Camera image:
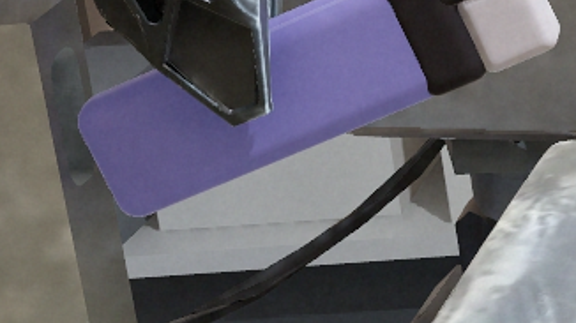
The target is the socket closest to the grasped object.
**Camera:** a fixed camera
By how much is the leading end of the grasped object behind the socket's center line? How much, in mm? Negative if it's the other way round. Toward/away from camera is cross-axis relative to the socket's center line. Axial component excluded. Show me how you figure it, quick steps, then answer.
Leading end at (101, 163), socket at (73, 116)
Gap along the axis ≈ 6.6 mm
Pushed straight in, it lands at (66, 166)
Its miss has a component of 11.7 px toward the viewer
Scale that way ≈ 2.24 px/mm
Offset = 11.7 / 2.24 = 5.2 mm
Answer: -5.2
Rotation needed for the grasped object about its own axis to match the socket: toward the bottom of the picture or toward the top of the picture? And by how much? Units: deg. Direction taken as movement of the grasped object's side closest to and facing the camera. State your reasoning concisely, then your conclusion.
Across its leading end, its midline runs from (74, 111) to (128, 215)
Matched to the socket, that would run from (75, 111) to (128, 215)
So it's rolled about 1° toward the bottom of the picture
Answer: 1 deg up
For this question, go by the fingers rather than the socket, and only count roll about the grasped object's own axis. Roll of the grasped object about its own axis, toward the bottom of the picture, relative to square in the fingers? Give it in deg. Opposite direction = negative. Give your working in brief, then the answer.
Across its leading end, its midline runs from (74, 111) to (128, 215)
Square in the fingers, that would run from (75, 111) to (128, 215)
So it's rolled about 2° toward the bottom of the picture
Answer: 2
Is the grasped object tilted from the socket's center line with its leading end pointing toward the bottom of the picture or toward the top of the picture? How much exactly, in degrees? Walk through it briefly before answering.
Leading end at (101, 163)
50 mm back along its center line: (363, 52)
If it were straight, that would be at (383, 142)
The difference has a component of 91.2 px toward the top of the picture
At about 6.07 px/mm, that's 91.2 / 6.07 = 15.0 mm
Its back end leans asin(15.0 / 50) = 17° that way, so its leading end points toward the bottom of the picture
Answer: 17 deg down
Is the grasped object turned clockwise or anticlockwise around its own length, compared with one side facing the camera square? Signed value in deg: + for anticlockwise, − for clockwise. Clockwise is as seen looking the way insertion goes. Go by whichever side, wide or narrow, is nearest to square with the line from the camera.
12
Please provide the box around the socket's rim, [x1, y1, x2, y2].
[51, 47, 94, 185]
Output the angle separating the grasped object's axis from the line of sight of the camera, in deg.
69
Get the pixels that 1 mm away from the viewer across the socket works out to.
2.2
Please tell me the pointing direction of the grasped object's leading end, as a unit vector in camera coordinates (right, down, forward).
[-0.89, 0.36, 0.28]
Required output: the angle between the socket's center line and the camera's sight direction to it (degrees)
68
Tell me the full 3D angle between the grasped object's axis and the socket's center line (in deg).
18
